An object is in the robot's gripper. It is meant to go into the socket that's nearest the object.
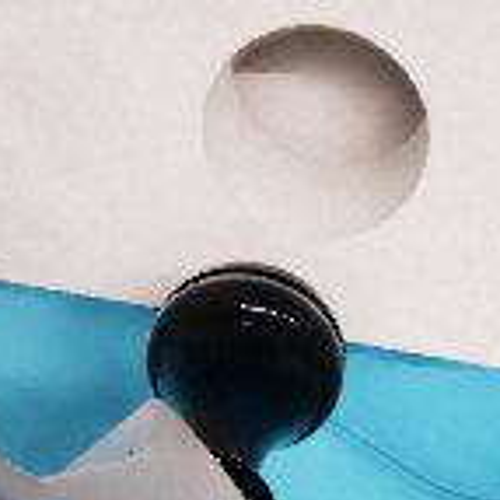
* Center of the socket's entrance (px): (314,139)
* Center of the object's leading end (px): (252,340)
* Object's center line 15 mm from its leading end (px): (224,433)
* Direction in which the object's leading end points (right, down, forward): [0.16, -0.67, 0.72]
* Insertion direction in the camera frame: [0.17, -0.69, 0.70]
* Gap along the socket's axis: 17.2 mm
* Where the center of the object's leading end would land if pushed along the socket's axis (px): (278,249)

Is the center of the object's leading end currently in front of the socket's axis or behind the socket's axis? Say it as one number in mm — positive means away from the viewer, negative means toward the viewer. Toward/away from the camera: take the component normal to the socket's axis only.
13.8
